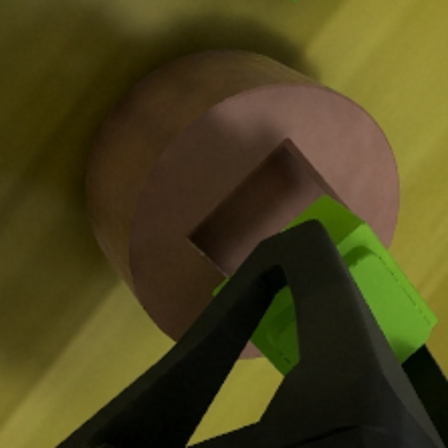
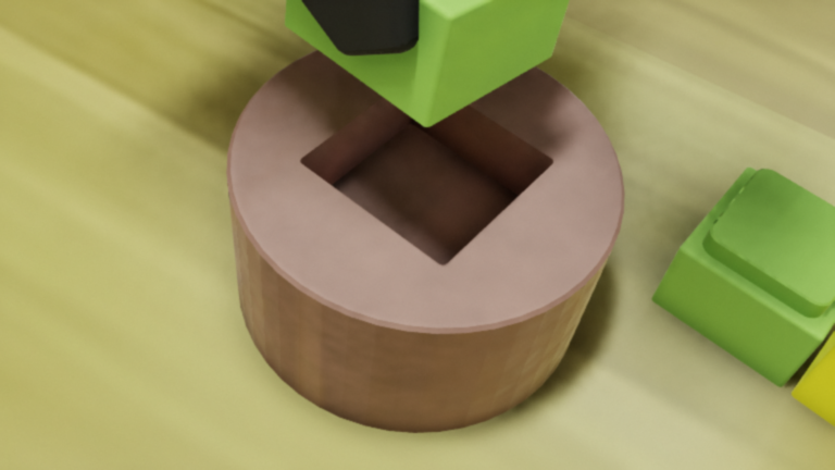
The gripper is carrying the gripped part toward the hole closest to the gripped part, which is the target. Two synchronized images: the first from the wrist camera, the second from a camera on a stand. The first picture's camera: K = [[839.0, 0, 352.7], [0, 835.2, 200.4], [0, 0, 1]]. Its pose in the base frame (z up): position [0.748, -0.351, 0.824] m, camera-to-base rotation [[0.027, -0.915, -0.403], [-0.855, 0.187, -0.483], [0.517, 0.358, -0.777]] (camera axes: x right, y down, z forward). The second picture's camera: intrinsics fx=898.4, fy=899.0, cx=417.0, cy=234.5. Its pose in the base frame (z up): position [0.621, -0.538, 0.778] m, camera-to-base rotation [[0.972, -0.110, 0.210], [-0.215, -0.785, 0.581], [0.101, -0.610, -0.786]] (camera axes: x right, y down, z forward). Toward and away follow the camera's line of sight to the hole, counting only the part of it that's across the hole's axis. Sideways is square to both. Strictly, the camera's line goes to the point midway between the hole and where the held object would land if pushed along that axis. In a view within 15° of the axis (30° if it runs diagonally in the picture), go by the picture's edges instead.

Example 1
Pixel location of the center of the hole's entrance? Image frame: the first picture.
[277, 229]
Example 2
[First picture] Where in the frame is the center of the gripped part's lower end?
[309, 289]
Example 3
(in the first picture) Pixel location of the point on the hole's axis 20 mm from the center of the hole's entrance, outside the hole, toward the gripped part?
[316, 263]
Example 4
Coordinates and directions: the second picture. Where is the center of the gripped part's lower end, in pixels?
[420, 41]
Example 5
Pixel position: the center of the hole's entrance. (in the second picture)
[429, 161]
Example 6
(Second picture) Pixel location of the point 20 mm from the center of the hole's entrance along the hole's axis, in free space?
[442, 79]
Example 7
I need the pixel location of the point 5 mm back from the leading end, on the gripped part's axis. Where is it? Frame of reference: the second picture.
[425, 15]
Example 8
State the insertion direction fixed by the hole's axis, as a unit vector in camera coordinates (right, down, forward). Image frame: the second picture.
[-0.10, 0.61, 0.79]
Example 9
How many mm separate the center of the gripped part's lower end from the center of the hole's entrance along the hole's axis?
24.6 mm
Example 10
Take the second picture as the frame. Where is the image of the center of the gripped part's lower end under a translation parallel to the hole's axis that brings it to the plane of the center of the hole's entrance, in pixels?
[406, 145]
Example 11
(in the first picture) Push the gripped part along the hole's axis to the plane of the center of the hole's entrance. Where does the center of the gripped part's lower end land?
[260, 245]
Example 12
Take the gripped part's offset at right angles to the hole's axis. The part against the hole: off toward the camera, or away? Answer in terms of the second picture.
away
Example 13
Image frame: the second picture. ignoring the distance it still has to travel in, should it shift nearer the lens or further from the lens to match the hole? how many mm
nearer the lens, 3.2 mm
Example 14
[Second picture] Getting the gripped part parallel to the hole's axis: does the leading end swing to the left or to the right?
right
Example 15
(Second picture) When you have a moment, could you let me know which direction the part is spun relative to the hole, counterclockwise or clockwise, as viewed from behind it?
Clockwise
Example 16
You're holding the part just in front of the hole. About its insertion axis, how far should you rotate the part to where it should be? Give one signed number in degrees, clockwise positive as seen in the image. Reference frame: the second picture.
-4°
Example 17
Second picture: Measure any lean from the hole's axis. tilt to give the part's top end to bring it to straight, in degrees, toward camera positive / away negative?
+6°
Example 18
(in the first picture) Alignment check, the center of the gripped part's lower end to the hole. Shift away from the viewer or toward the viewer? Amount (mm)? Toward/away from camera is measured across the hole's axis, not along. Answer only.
away, 0.5 mm
